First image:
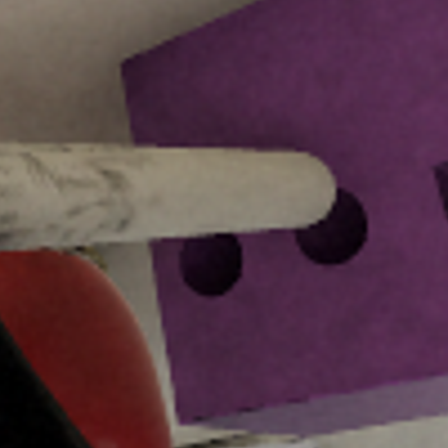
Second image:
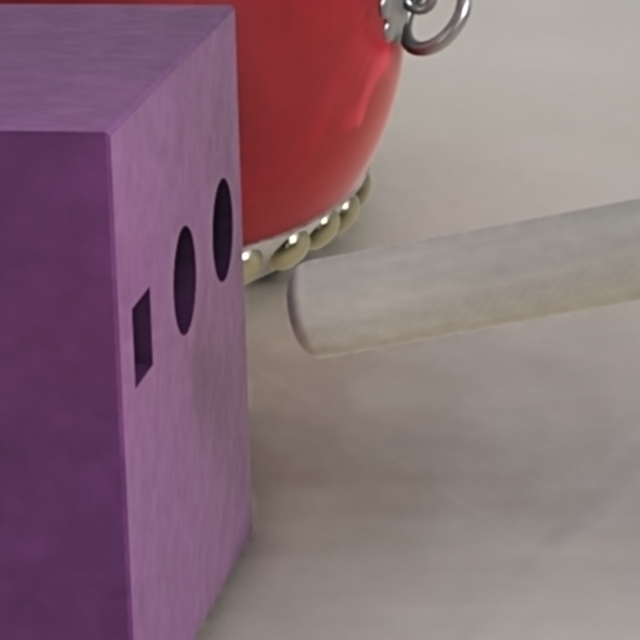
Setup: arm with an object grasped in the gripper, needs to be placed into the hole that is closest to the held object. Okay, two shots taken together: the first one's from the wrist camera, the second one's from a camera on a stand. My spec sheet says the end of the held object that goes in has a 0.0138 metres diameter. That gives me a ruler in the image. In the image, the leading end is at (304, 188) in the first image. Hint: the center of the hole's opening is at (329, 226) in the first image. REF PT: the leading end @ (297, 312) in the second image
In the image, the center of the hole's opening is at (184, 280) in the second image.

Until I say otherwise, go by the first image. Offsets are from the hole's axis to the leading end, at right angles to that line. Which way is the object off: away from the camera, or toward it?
toward

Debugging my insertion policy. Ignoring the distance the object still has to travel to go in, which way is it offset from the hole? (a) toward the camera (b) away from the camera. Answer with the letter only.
a

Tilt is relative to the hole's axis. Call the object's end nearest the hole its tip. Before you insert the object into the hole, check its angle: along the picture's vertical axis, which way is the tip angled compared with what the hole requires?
Up

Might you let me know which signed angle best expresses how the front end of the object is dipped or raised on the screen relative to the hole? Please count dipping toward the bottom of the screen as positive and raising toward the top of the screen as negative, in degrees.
-9°

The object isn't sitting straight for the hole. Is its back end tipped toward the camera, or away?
Toward

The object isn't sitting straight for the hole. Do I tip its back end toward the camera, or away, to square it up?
Away
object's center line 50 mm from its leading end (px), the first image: (170, 192)
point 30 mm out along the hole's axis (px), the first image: (246, 198)
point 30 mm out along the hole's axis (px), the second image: (394, 284)
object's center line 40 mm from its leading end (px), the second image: (573, 261)
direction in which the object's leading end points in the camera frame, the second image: [-0.95, 0.17, 0.27]
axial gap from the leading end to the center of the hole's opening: 17 mm
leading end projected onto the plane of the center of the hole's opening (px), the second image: (178, 310)
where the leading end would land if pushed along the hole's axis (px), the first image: (348, 204)
